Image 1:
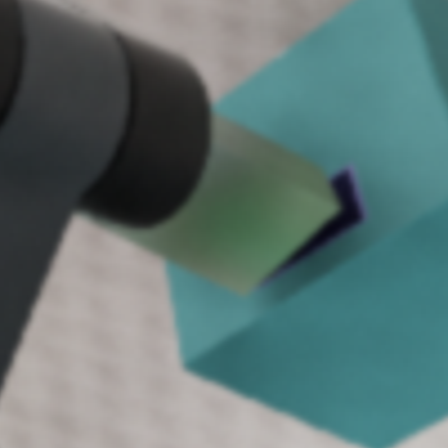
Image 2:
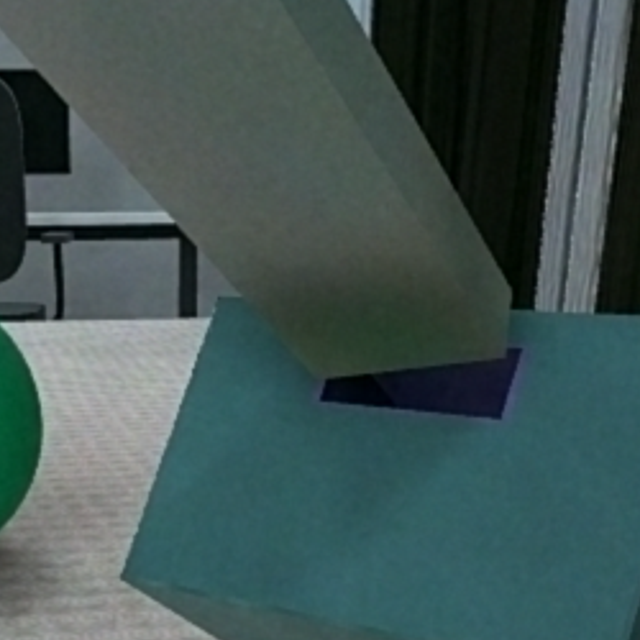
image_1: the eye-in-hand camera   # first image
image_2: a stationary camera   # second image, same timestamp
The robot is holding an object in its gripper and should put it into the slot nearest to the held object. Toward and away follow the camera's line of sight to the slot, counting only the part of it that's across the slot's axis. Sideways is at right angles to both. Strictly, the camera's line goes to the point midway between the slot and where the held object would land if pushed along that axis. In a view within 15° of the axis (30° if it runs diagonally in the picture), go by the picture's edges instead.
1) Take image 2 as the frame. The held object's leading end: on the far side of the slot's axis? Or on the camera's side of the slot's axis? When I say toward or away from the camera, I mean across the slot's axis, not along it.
far side

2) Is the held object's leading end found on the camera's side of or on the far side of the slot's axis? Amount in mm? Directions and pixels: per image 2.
far side, 2 mm

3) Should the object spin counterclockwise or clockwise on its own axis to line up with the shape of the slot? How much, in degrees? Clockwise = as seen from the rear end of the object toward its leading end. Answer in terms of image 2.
clockwise, 11°

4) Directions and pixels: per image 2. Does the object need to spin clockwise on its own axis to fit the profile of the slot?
yes

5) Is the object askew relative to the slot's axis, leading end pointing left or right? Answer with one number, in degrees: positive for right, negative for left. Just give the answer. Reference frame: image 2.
1

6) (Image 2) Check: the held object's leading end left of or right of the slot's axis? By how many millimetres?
right, 2 mm
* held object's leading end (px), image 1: x=284, y=232
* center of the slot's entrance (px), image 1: x=302, y=227
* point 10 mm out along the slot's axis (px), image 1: x=254, y=204
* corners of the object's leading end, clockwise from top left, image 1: x=229, y=255, x=321, y=166, x=341, y=208, x=246, y=298
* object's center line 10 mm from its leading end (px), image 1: x=234, y=208
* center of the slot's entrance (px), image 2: x=416, y=375
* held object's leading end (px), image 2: x=411, y=337
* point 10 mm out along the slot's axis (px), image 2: x=385, y=333
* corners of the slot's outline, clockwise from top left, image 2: x=340, y=335, x=523, y=347, x=500, y=419, x=318, y=401
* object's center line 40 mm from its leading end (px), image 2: x=249, y=114
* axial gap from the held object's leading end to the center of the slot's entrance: 4 mm
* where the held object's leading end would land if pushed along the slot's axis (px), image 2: x=424, y=356
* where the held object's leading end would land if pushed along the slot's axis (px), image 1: x=305, y=243
